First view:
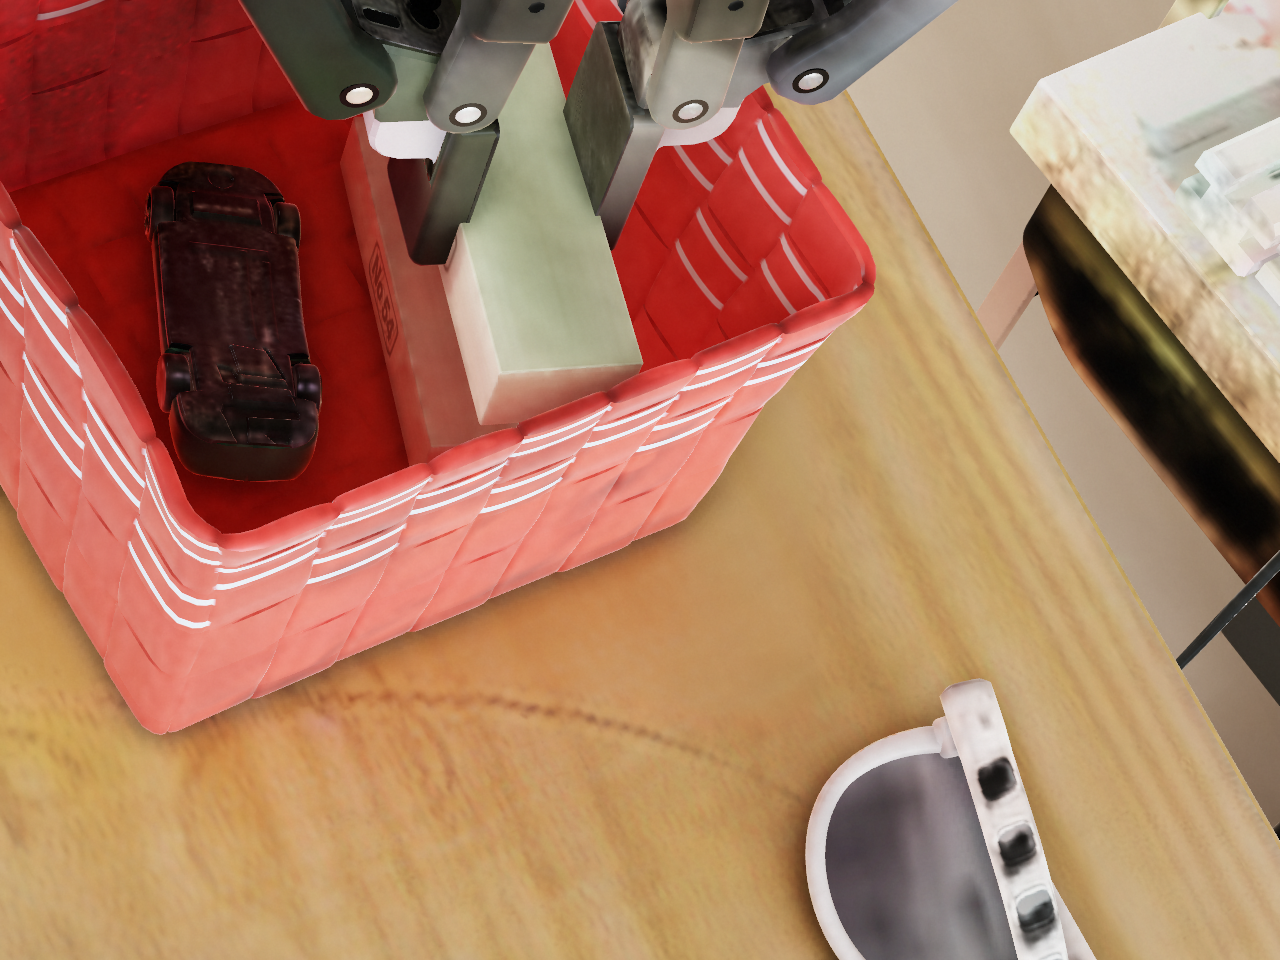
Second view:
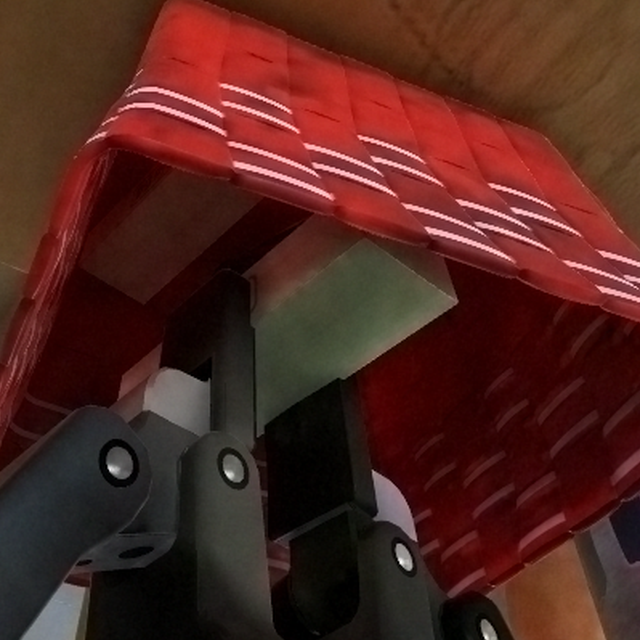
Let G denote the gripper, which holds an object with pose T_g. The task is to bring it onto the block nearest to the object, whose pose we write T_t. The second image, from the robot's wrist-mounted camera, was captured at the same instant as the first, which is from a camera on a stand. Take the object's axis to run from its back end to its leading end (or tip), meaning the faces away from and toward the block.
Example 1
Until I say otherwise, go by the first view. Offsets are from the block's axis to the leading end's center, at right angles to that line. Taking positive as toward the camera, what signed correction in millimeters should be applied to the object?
-26 mm

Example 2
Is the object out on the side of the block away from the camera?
No
